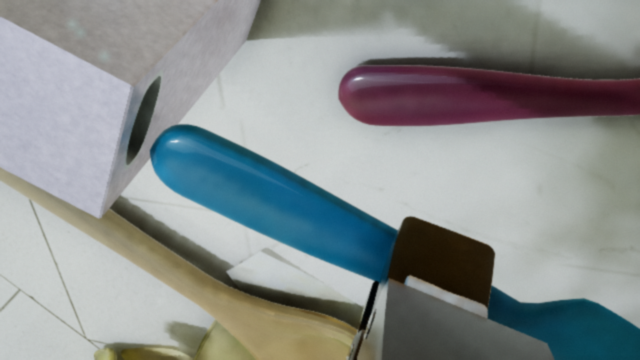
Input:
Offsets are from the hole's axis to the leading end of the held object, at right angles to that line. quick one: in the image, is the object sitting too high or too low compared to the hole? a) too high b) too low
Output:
b
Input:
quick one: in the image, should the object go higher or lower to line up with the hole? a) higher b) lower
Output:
a
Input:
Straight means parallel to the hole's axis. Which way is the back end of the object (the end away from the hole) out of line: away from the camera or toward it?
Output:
Toward it
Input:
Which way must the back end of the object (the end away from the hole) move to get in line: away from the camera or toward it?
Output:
Away from the camera
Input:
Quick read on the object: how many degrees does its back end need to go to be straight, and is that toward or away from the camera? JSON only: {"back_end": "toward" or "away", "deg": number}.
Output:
{"back_end": "away", "deg": 3}
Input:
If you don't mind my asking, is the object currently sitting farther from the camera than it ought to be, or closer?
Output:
farther
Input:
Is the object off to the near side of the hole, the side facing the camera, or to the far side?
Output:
far
